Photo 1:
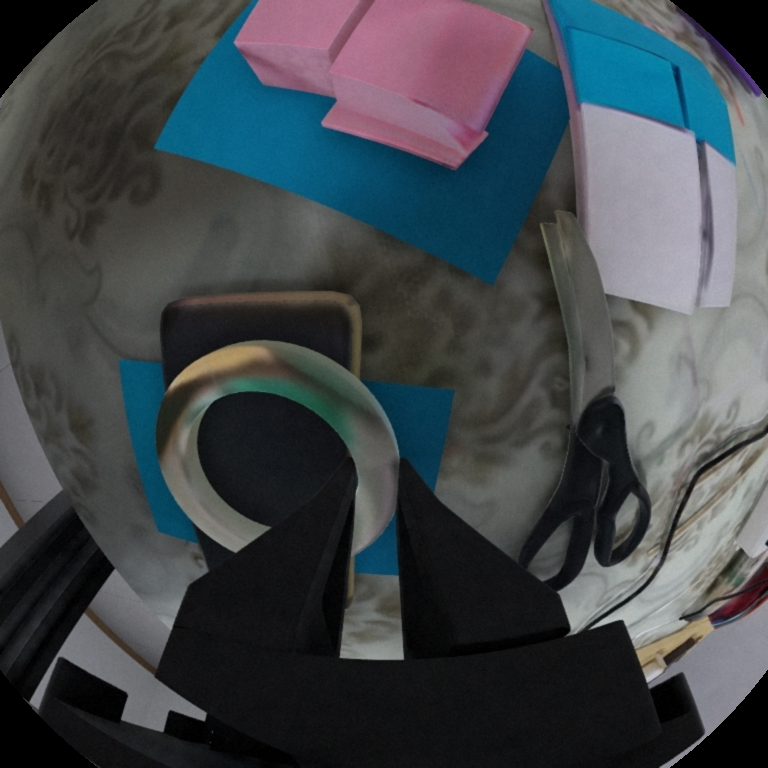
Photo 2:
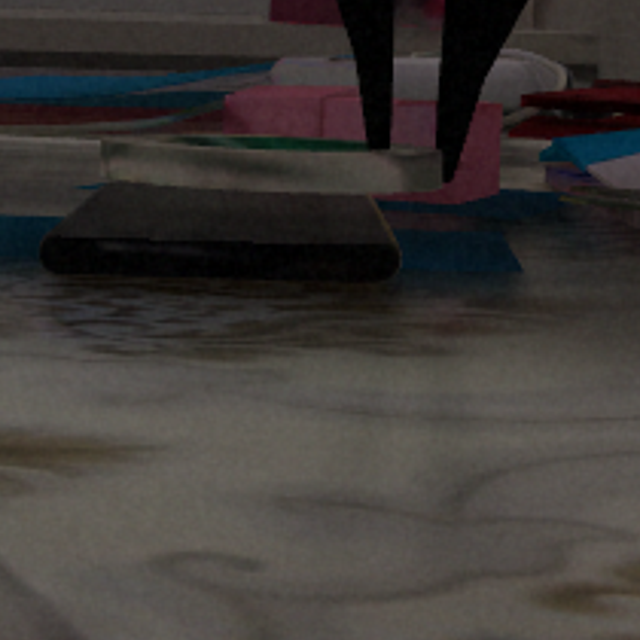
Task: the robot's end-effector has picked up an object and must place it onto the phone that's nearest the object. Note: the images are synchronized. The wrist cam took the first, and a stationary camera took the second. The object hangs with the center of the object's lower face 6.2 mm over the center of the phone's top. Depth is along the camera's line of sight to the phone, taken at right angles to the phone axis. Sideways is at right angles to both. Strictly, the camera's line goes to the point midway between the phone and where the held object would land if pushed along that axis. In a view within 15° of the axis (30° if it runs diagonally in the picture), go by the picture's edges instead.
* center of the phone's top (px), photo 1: x=257, y=497
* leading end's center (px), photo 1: x=273, y=465
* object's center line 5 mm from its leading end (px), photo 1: x=269, y=472
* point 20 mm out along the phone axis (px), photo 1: x=241, y=528
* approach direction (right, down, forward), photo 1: [0.00, -0.31, 0.95]
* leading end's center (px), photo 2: x=270, y=179
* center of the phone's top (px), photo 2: x=227, y=208
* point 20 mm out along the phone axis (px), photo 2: x=230, y=132
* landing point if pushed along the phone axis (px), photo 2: x=270, y=202
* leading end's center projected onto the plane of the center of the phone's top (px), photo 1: x=277, y=457
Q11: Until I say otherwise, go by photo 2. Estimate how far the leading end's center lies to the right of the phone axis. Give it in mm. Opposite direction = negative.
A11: +11
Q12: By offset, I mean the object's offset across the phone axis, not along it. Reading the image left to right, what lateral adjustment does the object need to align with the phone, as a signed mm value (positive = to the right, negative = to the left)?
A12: -11 mm
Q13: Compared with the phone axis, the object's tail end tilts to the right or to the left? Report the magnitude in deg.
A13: 0°
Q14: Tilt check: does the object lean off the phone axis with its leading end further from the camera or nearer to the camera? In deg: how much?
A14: nearer, 1°
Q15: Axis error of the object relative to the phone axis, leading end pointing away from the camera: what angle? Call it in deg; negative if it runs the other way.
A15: -1
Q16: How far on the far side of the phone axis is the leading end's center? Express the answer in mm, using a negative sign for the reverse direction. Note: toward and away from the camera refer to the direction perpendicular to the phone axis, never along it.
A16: +22
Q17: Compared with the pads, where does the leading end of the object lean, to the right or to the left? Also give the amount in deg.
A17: 0°
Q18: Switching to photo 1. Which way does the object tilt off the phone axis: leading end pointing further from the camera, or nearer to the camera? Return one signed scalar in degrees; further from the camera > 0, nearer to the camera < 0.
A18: +1
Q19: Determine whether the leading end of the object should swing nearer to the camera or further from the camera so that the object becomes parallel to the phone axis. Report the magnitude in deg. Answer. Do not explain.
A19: nearer, 1°
